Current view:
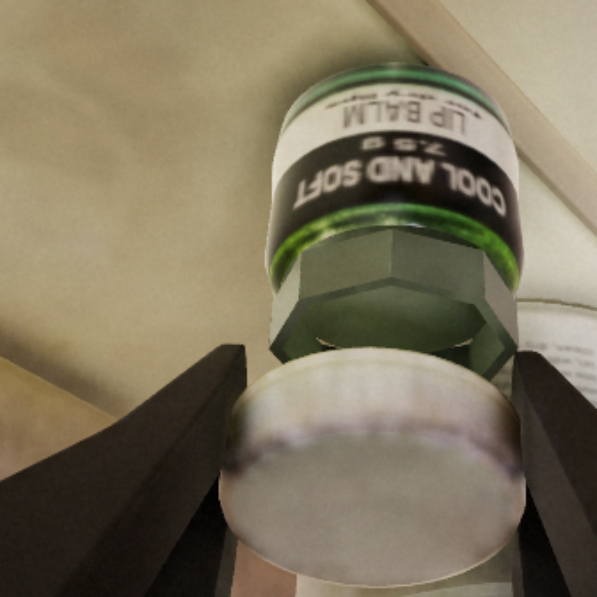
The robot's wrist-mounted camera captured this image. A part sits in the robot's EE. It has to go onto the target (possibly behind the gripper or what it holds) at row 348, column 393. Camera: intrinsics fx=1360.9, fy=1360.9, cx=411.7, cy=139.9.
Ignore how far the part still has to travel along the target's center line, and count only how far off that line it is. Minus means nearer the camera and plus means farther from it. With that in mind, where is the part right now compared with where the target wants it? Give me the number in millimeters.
+6 mm
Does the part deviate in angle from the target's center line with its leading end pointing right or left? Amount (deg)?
Right, 1°
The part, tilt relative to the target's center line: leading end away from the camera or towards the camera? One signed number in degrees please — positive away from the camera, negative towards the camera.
7
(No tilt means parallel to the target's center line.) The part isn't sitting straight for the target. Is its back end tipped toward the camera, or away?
Toward
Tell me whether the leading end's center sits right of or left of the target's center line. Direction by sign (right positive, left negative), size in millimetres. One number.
-2
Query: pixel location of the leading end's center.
[374, 439]
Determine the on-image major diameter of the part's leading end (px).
297 px
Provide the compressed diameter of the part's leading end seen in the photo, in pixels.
175 px
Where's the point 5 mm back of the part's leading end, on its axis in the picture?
[373, 479]
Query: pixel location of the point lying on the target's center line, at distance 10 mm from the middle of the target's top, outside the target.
[392, 430]
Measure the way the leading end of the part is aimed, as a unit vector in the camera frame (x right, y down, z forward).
[0.01, -0.68, 0.73]
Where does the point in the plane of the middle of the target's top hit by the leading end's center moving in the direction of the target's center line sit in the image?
[376, 375]
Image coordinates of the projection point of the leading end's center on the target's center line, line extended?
[392, 414]
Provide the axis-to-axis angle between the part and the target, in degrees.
7°
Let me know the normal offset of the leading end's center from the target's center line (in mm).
6 mm
